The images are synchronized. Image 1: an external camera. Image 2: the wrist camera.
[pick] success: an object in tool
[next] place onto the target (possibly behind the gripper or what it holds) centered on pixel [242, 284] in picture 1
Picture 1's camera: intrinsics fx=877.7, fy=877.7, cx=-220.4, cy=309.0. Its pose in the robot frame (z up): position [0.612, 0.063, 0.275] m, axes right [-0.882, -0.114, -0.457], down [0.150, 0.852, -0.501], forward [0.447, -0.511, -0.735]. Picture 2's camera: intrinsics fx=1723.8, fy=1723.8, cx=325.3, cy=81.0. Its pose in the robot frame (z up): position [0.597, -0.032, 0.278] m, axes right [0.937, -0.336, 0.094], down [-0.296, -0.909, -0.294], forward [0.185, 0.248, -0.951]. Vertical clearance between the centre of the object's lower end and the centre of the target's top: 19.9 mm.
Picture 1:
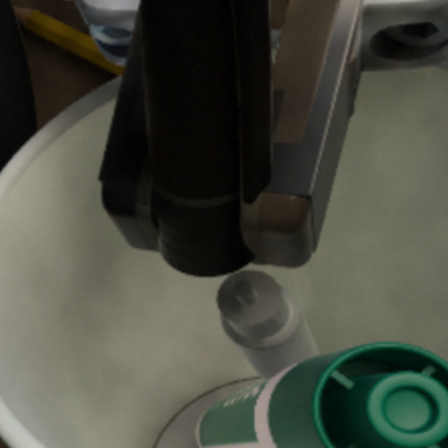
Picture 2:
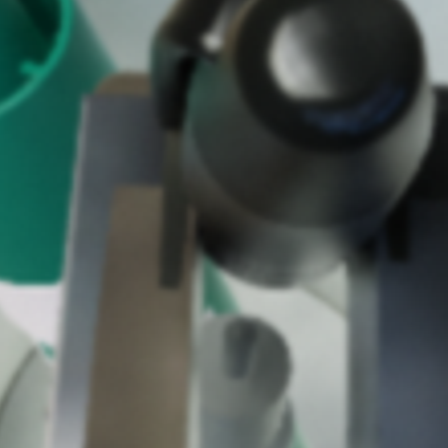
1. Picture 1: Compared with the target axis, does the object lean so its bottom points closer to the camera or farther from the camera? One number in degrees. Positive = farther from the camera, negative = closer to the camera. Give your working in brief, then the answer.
If it were straight, the object would be seen about 35° from end-on
It's seen about 41° from end-on
Its tail end leans 41 - 35 = 6° farther from the camera, so its bottom points closer to the camera
Final answer: -6
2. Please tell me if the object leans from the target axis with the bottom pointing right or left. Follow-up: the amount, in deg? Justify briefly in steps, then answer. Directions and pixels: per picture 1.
Bottom at [209, 241]
30 mm back along its center line: [200, 58]
If it were straight, that would be at [182, 83]
The difference has a component of 21.9 px right
At about 10.51 px/mm, that's 21.9 / 10.51 = 2.1 mm
Its tail end leans asin(2.1 / 30) = 4° that way, so its bottom points left
Final answer: left, 4°
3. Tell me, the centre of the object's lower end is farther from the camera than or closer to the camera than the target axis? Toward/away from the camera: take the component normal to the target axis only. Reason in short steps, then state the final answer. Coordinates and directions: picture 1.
Bottom at [209, 241], target at [242, 284]
Gap along the axis ≈ 19.9 mm
Pushed straight on, it lands at [222, 316]
Its miss has a component of 29.3 px closer to the camera
Scale that way ≈ 5.78 px/mm
Offset = 29.3 / 5.78 = 5.1 mm
Final answer: closer
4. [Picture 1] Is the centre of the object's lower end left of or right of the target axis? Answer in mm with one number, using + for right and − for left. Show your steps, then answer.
Bottom at [209, 241], target at [242, 284]
Gap along the axis ≈ 19.9 mm
Pushed straight on, it lands at [222, 316]
Its miss has a component of 24.3 px left
Scale that way ≈ 7.55 px/mm
Offset = 24.3 / 7.55 = 3.2 mm
Final answer: -3.2
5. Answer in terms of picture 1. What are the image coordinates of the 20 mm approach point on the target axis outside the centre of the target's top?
[231, 205]
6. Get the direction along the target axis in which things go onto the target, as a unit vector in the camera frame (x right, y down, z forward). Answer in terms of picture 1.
[0.46, 0.50, 0.73]
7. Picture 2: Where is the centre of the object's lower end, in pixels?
[278, 195]
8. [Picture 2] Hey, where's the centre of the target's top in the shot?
[241, 331]
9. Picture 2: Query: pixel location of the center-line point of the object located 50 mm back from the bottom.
[327, 50]
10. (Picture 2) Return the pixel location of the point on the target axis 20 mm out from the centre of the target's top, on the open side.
[255, 283]
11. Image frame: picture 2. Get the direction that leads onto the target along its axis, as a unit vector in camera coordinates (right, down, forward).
[-0.09, 0.29, 0.95]
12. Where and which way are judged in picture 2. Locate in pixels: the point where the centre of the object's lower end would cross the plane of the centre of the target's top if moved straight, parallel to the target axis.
[260, 255]
